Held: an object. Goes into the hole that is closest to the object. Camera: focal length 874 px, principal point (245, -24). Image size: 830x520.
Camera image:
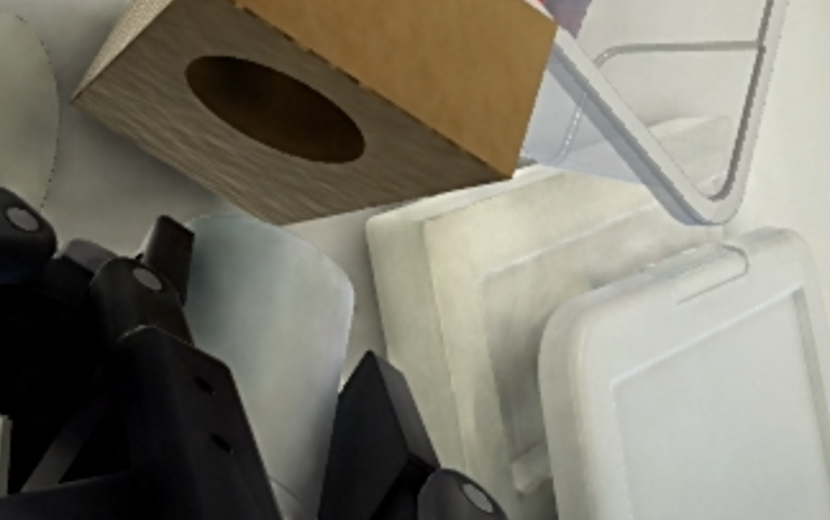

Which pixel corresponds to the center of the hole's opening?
(272, 112)
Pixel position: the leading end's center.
(264, 269)
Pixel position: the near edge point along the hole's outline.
(286, 74)
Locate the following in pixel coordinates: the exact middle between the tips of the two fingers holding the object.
(252, 328)
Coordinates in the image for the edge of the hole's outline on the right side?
(362, 154)
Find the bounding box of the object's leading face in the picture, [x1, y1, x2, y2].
[177, 211, 355, 321]
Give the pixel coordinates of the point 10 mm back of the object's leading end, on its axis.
(247, 316)
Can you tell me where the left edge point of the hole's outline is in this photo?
(185, 71)
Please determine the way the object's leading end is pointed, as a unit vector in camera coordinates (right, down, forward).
[0.33, -0.65, 0.69]
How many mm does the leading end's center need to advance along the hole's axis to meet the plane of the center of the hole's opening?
31.9 mm
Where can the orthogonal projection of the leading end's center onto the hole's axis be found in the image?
(209, 246)
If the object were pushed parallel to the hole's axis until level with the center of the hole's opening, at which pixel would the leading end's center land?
(323, 130)
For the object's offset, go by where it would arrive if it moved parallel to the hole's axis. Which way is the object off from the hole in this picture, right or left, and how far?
Right, 11.6 mm
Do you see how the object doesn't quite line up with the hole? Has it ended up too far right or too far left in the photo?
It's ended up too far right.
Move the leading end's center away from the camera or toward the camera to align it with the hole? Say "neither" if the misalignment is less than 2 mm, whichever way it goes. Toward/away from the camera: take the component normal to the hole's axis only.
Away
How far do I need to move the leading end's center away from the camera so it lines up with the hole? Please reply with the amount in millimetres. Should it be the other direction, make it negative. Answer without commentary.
3.1
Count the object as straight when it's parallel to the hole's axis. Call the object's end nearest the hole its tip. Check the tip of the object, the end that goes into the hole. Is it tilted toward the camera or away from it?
Away from it
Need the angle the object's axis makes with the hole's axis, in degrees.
15
